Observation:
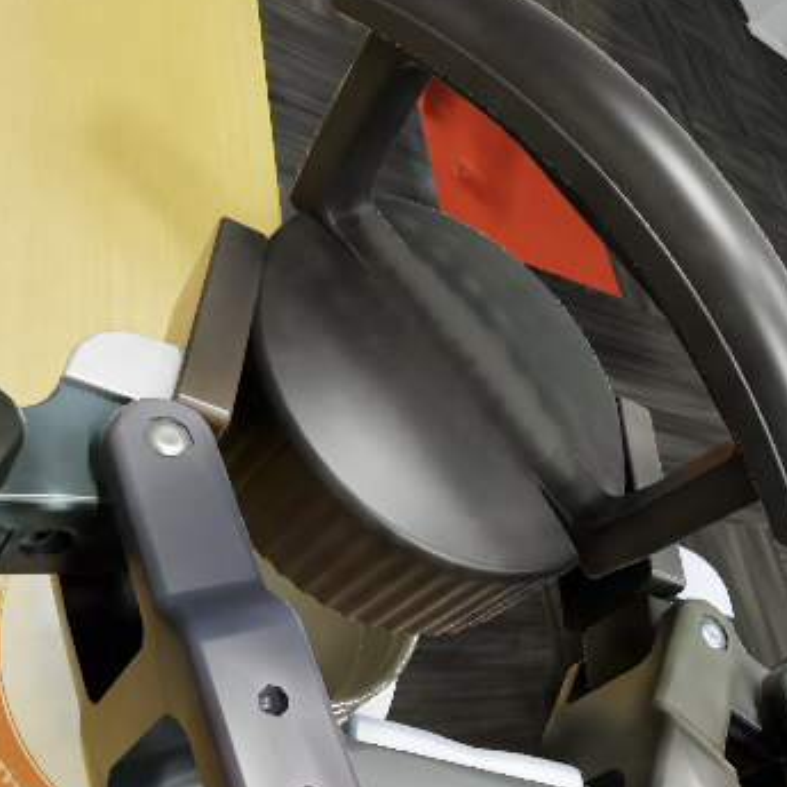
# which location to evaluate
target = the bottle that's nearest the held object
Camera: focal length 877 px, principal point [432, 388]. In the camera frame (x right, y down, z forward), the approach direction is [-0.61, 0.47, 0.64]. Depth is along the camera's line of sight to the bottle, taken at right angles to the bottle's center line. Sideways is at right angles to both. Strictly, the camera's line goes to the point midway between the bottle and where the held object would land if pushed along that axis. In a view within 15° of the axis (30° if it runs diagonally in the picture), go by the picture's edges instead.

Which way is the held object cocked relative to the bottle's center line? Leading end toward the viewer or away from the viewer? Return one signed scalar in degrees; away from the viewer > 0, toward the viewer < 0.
+2
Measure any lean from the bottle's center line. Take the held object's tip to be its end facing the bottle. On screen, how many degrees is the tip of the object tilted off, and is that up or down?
4°, down
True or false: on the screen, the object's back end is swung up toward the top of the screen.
True
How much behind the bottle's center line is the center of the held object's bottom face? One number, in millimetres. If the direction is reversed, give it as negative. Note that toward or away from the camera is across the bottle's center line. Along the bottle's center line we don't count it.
-6
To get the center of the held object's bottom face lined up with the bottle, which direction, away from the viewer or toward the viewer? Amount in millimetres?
Away, 6 mm
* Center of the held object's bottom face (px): [385, 438]
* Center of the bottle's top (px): [313, 558]
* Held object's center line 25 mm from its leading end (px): [469, 358]
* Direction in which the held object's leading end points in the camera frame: [-0.54, 0.51, 0.67]
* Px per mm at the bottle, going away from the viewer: 4.0
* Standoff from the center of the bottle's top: 42 mm
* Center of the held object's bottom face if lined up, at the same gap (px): [439, 476]
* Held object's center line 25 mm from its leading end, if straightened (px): [480, 367]
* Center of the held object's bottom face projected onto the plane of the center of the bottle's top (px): [265, 528]
